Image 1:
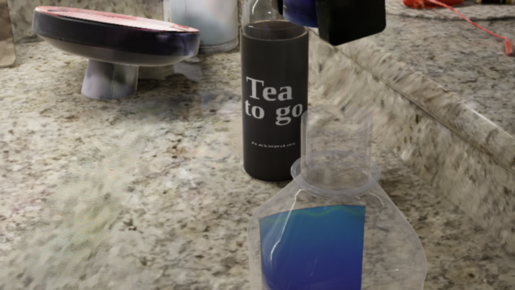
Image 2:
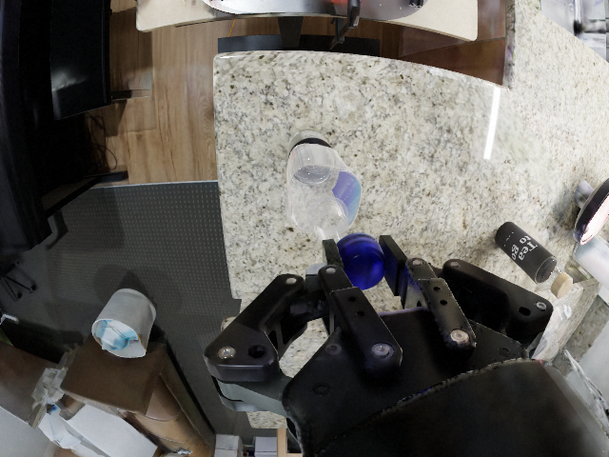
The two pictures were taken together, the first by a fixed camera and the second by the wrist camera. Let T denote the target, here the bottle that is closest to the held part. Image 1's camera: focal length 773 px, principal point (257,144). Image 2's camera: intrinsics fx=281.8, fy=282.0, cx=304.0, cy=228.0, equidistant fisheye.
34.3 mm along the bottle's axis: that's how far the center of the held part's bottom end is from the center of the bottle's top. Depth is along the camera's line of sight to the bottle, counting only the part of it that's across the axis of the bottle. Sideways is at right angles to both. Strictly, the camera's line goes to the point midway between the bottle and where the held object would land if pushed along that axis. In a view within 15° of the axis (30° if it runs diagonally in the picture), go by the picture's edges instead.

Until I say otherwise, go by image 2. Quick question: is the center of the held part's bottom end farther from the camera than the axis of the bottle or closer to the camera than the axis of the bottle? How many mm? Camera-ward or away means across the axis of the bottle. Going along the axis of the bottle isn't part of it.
farther, 4 mm
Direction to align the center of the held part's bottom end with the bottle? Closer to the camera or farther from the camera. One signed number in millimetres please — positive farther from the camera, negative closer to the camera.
-4
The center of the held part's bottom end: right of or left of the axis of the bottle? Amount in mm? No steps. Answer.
right, 10 mm
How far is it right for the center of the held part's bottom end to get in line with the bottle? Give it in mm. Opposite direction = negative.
-10
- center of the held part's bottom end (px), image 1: (327,14)
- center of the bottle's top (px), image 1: (337,118)
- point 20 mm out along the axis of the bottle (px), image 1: (339,64)
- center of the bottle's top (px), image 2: (331,228)
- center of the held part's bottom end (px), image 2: (356,254)
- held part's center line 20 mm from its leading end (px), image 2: (363,273)
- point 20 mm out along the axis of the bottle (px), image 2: (335,242)
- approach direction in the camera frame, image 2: [-0.05, -0.46, 0.89]
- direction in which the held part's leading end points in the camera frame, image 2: [-0.05, -0.46, 0.89]
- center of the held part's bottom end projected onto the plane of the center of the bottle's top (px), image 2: (346,228)
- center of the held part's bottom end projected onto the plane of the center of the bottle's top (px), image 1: (325,106)
